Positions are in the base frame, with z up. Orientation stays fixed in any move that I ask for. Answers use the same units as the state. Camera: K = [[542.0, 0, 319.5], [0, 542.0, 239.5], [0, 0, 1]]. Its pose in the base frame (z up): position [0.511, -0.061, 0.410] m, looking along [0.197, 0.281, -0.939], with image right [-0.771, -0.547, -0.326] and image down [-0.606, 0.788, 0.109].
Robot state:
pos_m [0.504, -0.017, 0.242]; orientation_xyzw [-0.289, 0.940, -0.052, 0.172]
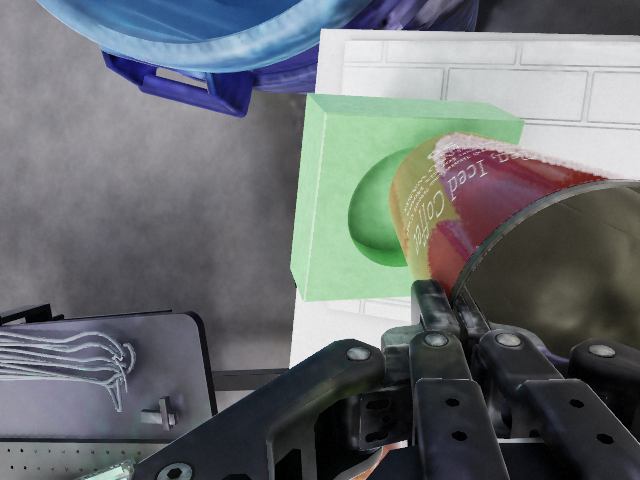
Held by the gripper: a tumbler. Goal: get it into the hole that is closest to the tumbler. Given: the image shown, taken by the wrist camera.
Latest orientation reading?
[-0.289, 0.940, -0.052, 0.172]
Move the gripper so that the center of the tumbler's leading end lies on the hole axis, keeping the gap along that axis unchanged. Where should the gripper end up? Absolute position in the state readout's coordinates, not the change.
[0.504, 0.004, 0.242]
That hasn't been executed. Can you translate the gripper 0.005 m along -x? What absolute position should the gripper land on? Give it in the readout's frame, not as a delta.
[0.499, -0.017, 0.242]
